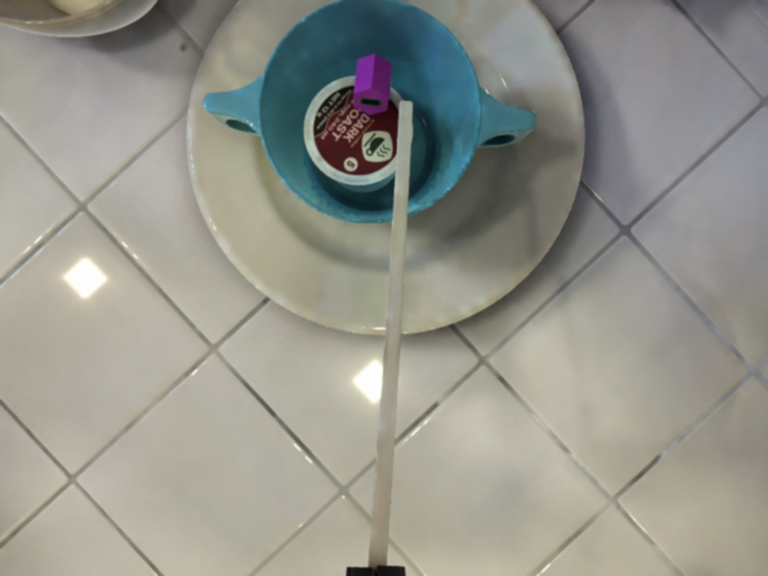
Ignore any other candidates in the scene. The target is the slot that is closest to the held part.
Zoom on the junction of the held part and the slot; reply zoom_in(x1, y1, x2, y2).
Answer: zoom_in(340, 40, 490, 190)
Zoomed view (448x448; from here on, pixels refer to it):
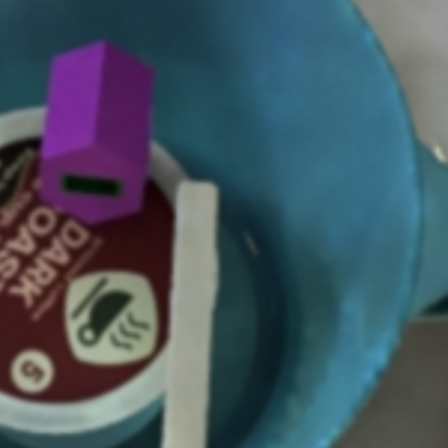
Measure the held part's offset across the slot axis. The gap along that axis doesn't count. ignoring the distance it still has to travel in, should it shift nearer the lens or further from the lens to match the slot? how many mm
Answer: further from the lens, 8 mm
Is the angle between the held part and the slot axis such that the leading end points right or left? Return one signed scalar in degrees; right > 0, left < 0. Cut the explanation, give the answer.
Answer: -1
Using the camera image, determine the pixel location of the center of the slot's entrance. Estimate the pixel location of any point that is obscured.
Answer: [91, 185]
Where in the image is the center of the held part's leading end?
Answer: [198, 185]
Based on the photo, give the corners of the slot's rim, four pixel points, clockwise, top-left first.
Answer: [66, 175], [117, 180], [116, 196], [65, 190]
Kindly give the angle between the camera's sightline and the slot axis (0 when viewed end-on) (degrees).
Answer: 50°
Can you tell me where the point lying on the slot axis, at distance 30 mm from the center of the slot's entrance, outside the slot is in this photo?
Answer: [69, 386]
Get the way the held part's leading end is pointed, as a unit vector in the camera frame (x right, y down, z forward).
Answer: [0.07, -0.95, 0.32]
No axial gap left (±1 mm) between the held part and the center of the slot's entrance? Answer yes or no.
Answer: no
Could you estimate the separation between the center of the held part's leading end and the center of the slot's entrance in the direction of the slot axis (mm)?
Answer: 5 mm
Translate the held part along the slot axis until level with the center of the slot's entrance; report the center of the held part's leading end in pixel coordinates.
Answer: [200, 152]
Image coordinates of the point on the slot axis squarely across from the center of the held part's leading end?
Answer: [87, 217]
